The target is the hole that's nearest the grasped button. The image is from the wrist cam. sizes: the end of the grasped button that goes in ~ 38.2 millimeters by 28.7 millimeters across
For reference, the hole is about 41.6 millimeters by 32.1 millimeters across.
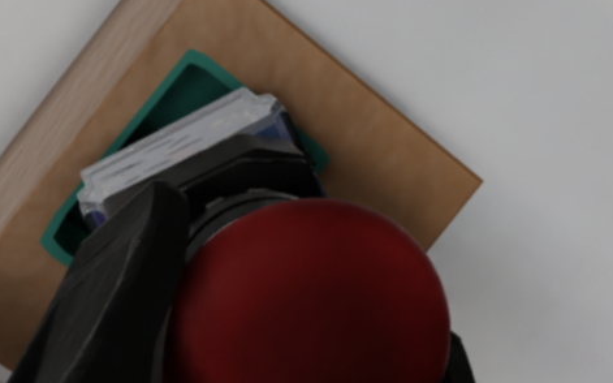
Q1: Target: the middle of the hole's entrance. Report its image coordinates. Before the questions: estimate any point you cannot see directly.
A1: [186, 198]
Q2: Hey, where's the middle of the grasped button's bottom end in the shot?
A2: [195, 194]
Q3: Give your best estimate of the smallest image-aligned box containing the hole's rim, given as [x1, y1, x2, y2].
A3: [46, 56, 321, 332]
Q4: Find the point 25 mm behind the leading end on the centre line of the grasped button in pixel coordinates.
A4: [225, 237]
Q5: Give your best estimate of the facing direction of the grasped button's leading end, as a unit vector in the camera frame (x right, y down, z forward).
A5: [-0.22, -0.24, 0.95]
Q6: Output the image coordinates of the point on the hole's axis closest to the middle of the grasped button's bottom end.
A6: [189, 202]
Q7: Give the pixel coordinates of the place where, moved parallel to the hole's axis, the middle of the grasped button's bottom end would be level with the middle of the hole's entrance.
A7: [193, 190]
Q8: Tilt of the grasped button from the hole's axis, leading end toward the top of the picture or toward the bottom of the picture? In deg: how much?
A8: 0°
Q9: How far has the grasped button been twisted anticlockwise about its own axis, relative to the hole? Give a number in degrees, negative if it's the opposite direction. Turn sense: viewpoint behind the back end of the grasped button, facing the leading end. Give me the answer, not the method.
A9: -25
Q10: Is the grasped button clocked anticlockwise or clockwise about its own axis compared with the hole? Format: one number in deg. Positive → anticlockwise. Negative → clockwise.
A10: -25
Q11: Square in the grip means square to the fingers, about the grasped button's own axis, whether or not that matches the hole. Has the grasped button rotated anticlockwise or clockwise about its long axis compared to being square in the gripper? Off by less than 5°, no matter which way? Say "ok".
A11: clockwise
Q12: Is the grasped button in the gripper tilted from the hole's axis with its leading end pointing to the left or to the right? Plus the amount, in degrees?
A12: 0°
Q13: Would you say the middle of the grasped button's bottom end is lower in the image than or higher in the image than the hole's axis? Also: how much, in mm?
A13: 1 mm higher
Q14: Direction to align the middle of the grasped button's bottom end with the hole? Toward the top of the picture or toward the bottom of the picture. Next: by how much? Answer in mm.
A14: 1 mm down
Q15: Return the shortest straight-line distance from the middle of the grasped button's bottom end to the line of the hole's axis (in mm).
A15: 2
